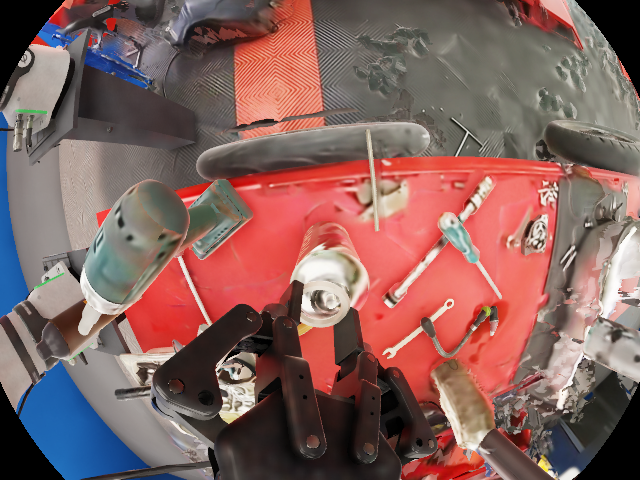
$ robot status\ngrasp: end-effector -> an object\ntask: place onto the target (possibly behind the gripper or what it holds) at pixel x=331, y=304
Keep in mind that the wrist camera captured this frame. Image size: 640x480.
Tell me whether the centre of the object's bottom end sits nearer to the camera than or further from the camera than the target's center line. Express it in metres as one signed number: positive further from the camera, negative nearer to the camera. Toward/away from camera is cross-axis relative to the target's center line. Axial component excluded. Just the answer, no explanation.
-0.0046
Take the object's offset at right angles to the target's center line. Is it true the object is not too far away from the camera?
Yes
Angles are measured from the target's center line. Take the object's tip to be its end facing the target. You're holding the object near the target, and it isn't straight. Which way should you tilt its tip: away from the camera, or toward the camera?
away
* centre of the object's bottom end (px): (319, 302)
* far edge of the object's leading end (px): (320, 322)
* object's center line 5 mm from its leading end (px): (319, 307)
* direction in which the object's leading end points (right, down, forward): [0.02, -0.45, 0.89]
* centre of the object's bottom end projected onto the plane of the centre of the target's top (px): (319, 298)
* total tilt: 12.7 degrees
